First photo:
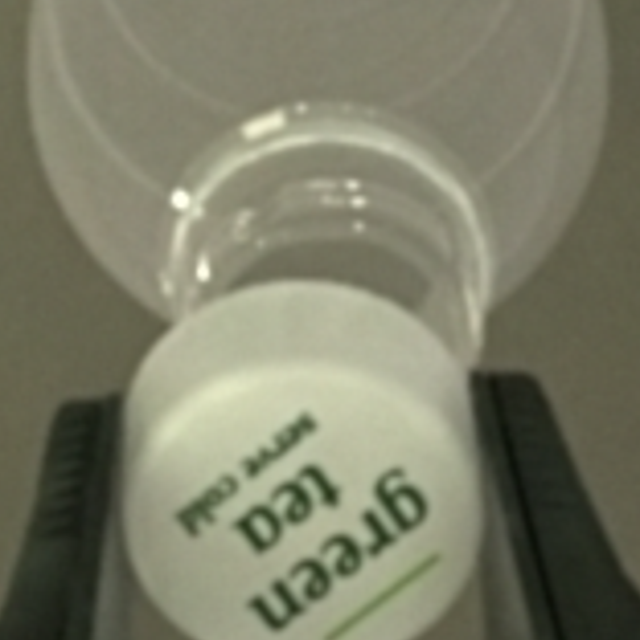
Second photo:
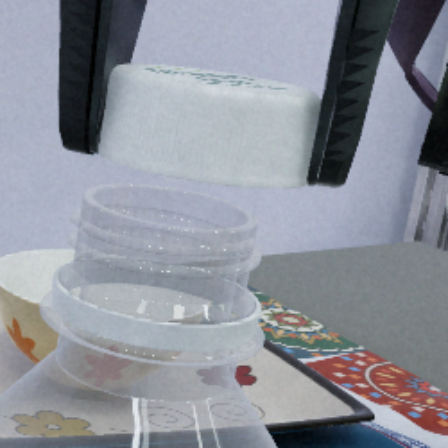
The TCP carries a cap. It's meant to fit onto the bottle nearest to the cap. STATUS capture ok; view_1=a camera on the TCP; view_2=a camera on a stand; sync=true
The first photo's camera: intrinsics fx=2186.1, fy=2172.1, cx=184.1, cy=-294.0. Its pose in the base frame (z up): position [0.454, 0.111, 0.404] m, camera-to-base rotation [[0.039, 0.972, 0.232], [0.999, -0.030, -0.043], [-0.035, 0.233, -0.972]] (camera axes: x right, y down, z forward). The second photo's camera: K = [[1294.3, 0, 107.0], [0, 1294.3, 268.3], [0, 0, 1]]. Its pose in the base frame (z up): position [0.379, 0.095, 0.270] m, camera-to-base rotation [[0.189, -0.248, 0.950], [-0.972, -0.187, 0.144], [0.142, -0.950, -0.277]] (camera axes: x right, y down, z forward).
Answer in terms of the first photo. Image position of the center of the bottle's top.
(332, 349)
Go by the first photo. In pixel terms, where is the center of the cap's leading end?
(298, 434)
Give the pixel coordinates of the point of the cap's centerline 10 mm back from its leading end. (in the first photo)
(303, 507)
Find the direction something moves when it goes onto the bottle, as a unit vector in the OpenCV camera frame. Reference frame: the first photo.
[0.04, -0.23, 0.97]
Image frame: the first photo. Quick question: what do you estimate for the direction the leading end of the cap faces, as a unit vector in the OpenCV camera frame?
[0.01, -0.28, 0.96]
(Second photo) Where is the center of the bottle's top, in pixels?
(170, 205)
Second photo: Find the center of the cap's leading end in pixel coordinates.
(203, 166)
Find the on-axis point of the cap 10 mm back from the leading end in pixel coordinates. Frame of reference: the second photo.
(214, 96)
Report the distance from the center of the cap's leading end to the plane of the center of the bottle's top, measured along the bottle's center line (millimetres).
5.3 mm
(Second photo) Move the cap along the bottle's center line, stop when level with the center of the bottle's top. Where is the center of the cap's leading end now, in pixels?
(197, 202)
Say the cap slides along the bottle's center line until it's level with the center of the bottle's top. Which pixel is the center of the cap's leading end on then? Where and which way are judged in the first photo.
(298, 401)
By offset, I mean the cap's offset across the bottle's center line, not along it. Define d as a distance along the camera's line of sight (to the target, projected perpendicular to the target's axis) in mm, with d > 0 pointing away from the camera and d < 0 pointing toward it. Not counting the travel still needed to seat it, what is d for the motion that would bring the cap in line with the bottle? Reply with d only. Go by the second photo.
-4.7
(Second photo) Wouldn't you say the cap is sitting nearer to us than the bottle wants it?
No
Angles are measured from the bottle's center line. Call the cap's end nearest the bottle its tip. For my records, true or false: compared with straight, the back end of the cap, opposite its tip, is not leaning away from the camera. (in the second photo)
False
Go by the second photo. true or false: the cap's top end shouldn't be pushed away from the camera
true
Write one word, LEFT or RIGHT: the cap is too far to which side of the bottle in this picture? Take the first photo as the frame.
LEFT
